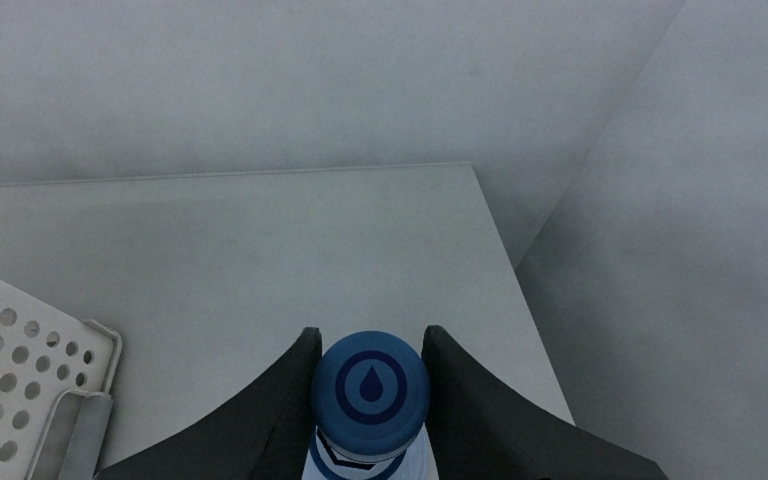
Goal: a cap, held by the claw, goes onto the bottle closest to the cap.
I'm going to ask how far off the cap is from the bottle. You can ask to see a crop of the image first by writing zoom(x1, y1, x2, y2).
zoom(250, 240, 490, 480)
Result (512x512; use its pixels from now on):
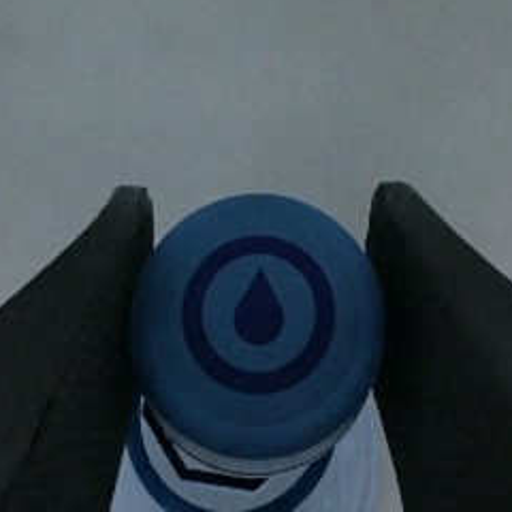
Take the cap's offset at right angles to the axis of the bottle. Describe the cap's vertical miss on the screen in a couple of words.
Too far up
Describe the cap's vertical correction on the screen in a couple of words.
Move it down
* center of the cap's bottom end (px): (256, 339)
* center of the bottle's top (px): (232, 386)
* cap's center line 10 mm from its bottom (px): (258, 318)
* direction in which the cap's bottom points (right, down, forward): [-0.05, 0.61, 0.79]
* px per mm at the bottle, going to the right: 7.2
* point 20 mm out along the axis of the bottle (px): (231, 352)
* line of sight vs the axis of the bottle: 10 degrees
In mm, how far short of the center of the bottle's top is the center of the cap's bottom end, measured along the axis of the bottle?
Hard to tell when looking along the axis: roughly 0 to 13 mm. A side view would settle it.
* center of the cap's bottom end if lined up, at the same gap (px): (232, 369)
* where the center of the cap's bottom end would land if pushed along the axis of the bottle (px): (254, 358)
